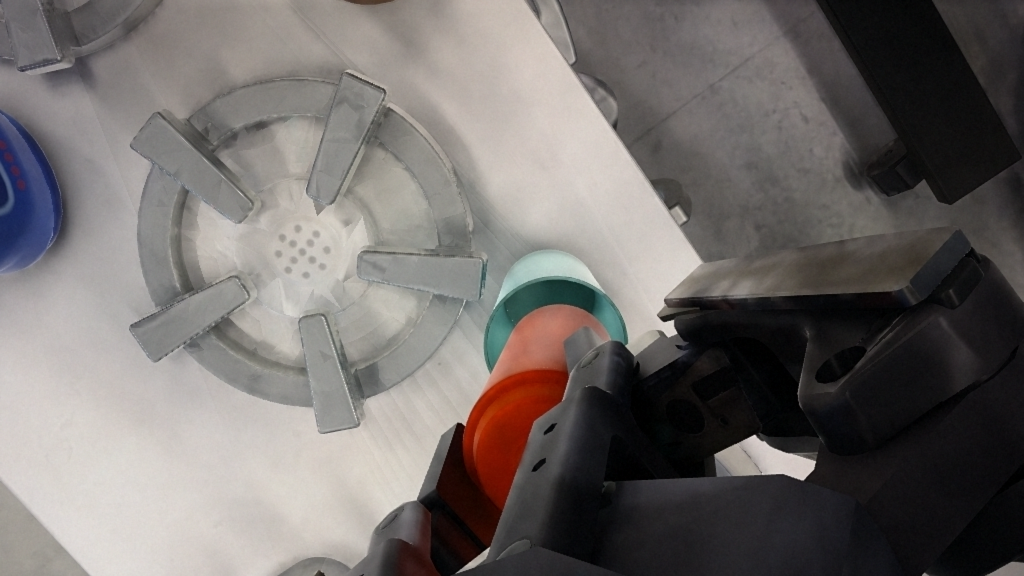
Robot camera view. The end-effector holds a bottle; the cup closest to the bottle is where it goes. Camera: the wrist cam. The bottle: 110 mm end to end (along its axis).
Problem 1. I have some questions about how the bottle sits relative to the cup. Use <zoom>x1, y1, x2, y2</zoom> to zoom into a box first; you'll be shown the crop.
<zoom>450, 230, 740, 520</zoom>
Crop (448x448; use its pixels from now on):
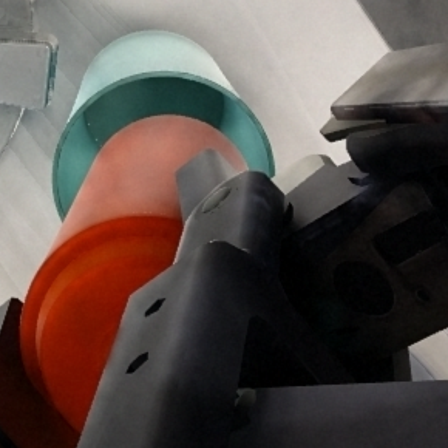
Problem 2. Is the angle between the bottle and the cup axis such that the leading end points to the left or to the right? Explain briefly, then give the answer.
Leading end at x=169, y=195
50 mm back along its center line: x=158, y=267
If it were straight, that would be at x=184, y=293
The difference has a component of 22.0 px to the left
At about 6.17 px/mm, that's 22.0 / 6.17 = 3.6 mm
Its back end leans asin(3.6 / 50) = 4° that way, so its leading end points to the right
=> right
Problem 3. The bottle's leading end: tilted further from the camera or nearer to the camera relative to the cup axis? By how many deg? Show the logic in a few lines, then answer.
Leading end at x=169, y=195
50 mm back along its center line: x=158, y=267
If it were straight, that would be at x=184, y=293
The difference has a component of 28.2 px nearer to the camera
At about 5.77 px/mm, that's 28.2 / 5.77 = 4.9 mm
Its back end leans asin(4.9 / 50) = 6° that way, so its leading end points further from the camera
=> 6° further
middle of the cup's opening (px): x=163, y=180
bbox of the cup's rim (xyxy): [57, 77, 269, 279]
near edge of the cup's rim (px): x=148, y=77
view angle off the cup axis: 18°
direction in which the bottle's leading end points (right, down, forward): [0.10, -0.15, 0.98]
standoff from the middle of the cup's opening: 11.0 mm
